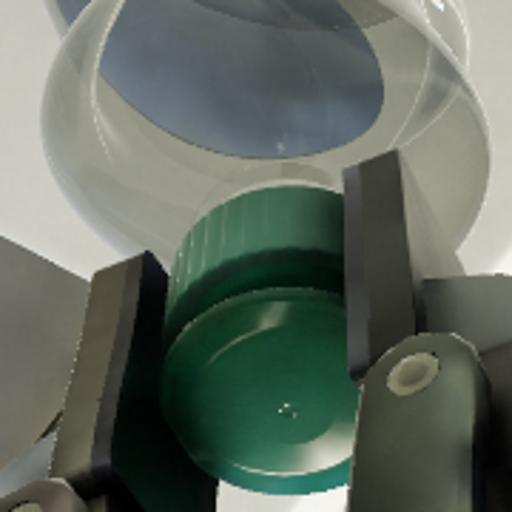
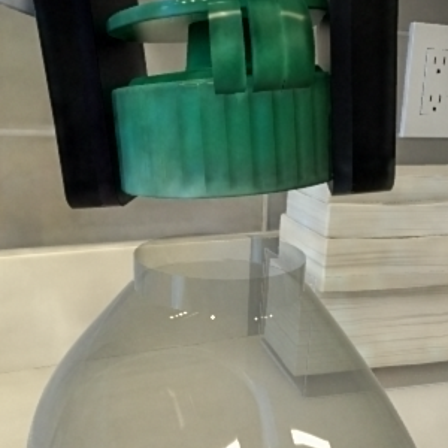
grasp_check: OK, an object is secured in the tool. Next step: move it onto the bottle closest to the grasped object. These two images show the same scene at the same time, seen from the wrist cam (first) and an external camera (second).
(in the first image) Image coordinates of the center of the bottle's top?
[283, 241]
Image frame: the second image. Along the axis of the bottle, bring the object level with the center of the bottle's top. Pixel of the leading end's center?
[229, 279]
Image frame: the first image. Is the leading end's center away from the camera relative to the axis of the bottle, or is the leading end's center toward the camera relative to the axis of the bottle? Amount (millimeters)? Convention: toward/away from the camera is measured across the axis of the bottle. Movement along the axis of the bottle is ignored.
Toward, 2 mm
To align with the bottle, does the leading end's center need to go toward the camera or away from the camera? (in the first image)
Away
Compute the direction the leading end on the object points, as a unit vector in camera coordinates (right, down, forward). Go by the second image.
[0.08, 0.97, 0.24]
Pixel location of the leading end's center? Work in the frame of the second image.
[232, 177]
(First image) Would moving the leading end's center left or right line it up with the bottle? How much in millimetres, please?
Left, 1 mm
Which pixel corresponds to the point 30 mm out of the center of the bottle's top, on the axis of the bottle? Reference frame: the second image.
[225, 53]
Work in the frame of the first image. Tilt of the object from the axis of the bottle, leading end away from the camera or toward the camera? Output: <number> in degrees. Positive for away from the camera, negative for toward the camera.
-3
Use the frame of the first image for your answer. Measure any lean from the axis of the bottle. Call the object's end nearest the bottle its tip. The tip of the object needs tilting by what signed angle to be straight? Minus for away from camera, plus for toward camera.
-3°
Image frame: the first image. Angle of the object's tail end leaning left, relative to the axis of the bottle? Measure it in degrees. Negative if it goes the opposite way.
5
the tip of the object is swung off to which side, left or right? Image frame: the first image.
right
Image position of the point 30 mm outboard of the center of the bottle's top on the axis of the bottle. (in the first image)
[298, 379]
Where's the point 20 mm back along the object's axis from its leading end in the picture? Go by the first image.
[289, 397]
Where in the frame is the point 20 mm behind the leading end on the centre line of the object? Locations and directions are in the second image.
[221, 19]
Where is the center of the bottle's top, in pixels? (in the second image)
[219, 282]
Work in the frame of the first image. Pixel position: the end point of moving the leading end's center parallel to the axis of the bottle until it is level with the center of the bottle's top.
[285, 227]
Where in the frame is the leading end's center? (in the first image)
[292, 287]
